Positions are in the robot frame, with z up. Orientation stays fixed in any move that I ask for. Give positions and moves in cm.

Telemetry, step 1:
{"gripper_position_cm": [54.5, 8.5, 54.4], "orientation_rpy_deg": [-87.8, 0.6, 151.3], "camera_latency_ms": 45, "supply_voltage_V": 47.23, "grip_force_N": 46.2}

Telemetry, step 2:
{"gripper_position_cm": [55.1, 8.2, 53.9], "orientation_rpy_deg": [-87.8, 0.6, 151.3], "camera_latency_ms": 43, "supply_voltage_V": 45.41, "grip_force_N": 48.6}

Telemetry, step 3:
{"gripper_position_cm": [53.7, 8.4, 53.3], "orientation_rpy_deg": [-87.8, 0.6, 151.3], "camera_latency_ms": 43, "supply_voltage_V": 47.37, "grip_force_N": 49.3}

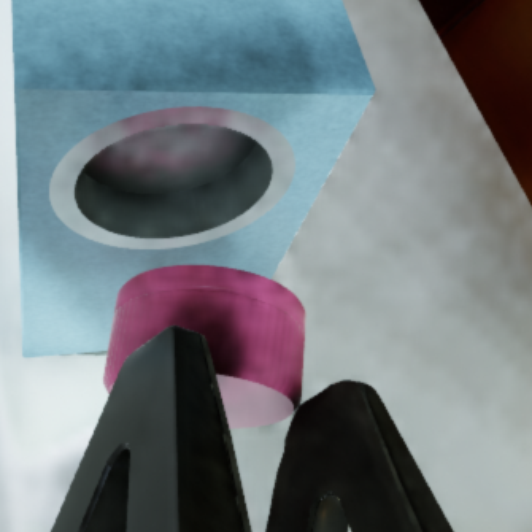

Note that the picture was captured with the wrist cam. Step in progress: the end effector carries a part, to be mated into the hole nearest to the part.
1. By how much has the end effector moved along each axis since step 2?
[-1.4, 0.2, -0.6]
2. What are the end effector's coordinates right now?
[53.7, 8.4, 53.3]
